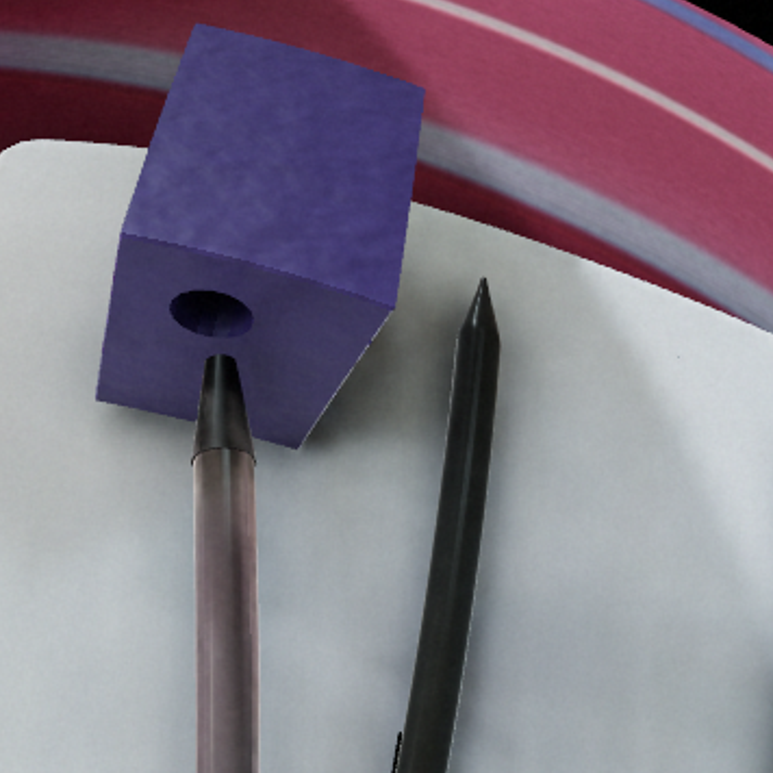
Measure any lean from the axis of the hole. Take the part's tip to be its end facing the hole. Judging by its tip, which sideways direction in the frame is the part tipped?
Left

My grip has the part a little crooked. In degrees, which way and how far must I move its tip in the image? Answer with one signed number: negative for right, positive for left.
-11°

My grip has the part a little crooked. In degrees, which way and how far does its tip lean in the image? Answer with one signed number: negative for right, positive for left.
11°

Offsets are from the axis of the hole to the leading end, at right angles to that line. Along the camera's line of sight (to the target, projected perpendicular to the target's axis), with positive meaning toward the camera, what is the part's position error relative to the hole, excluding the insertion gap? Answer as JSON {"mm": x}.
{"mm": -5.2}

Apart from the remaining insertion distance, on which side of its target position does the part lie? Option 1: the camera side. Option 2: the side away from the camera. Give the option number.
2

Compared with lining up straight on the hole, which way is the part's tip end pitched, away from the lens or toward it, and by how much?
Away from the lens, 3°

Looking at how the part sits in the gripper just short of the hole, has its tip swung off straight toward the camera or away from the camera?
Its tip has swung 3° away from the camera.

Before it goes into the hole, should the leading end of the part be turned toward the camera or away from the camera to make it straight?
toward

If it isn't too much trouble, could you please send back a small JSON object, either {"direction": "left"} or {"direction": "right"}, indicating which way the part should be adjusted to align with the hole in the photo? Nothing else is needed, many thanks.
{"direction": "left"}

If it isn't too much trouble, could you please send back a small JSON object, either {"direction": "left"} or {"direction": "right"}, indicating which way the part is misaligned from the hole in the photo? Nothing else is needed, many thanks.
{"direction": "right"}
